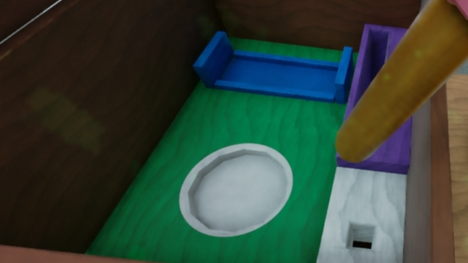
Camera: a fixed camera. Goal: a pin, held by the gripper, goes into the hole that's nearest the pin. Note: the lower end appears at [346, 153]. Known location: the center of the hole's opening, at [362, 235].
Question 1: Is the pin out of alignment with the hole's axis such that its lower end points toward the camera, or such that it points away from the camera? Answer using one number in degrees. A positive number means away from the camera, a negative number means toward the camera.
7
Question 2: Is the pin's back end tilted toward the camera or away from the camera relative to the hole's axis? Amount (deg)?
7° toward
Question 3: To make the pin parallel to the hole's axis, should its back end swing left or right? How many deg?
24° left
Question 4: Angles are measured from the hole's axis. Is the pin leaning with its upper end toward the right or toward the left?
Its upper end is leaning toward the right.
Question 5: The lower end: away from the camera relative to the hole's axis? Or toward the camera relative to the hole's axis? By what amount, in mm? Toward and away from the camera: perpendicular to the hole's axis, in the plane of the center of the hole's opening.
0.1 mm toward
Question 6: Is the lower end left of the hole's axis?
Yes
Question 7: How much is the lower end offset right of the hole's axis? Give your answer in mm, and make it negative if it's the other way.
-3.1
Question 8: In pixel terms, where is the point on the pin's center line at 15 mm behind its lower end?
[392, 99]
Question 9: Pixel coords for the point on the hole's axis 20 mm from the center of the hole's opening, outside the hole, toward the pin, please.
[363, 208]
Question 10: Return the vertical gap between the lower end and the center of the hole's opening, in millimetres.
42.9
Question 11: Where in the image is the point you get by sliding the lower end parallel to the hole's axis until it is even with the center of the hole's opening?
[351, 236]
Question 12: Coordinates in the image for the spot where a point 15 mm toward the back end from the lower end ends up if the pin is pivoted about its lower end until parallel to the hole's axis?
[341, 80]
